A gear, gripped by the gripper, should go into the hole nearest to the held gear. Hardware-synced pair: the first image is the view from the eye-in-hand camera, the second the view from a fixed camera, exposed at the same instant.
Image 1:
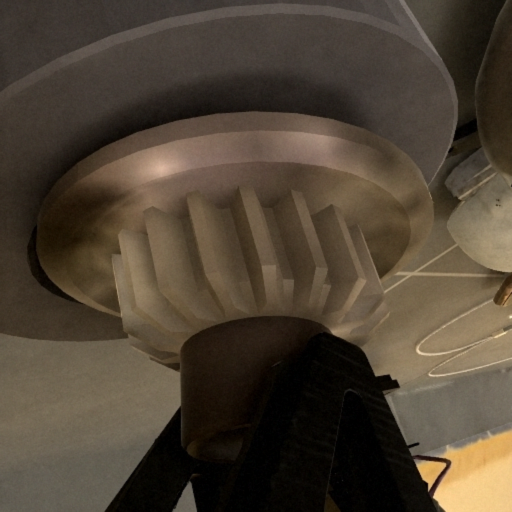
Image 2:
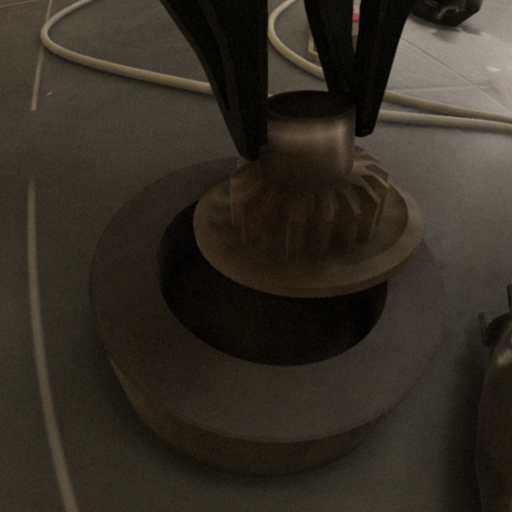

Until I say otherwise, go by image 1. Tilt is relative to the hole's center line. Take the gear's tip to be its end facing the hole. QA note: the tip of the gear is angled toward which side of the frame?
Right
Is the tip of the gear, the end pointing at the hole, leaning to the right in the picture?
Yes
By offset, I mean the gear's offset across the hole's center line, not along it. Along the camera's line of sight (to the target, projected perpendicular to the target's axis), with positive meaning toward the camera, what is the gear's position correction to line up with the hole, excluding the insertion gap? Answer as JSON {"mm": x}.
{"mm": -14.1}
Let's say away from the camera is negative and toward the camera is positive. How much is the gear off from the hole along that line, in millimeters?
+14.1 mm
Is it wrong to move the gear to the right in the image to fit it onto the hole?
Yes
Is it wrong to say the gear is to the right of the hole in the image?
No
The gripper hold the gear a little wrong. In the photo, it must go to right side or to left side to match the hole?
Left side
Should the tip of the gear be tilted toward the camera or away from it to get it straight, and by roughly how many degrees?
Toward the camera, 5°
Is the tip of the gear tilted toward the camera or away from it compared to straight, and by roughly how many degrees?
Away from the camera, 5°
